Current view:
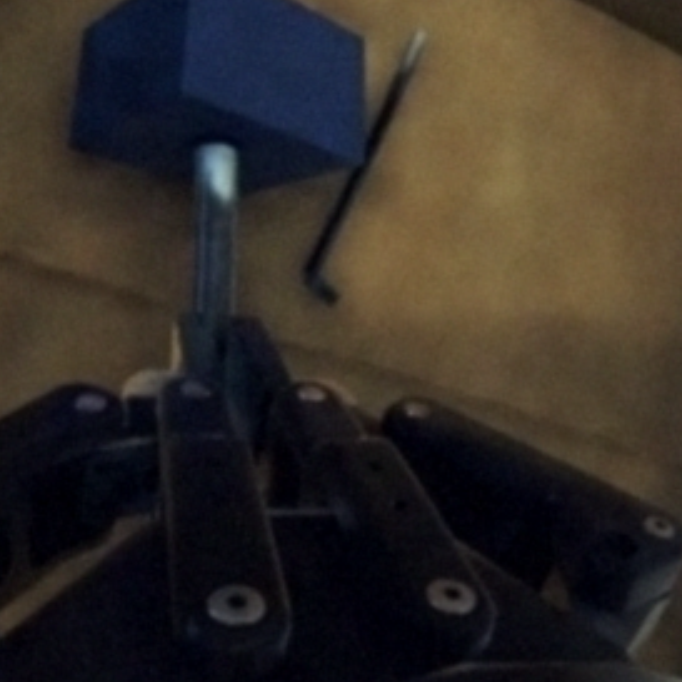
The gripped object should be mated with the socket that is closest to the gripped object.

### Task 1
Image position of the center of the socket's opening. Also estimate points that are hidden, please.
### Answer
x=217, y=144
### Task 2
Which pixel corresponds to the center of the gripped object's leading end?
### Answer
x=216, y=150
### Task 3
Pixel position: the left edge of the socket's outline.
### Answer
x=189, y=141
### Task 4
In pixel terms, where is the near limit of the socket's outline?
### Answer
x=217, y=134
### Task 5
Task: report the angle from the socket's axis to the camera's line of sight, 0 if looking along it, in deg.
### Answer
69°
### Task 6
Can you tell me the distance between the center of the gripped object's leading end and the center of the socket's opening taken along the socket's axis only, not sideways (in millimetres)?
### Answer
2.4 mm
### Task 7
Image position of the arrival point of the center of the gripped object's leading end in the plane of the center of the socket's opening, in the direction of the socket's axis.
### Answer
x=216, y=141
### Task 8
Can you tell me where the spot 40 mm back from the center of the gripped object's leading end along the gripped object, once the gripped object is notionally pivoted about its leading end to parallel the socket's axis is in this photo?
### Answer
x=202, y=311
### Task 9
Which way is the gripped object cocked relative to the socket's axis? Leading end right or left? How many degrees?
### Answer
left, 4°
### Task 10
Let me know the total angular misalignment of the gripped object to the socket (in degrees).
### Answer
4°
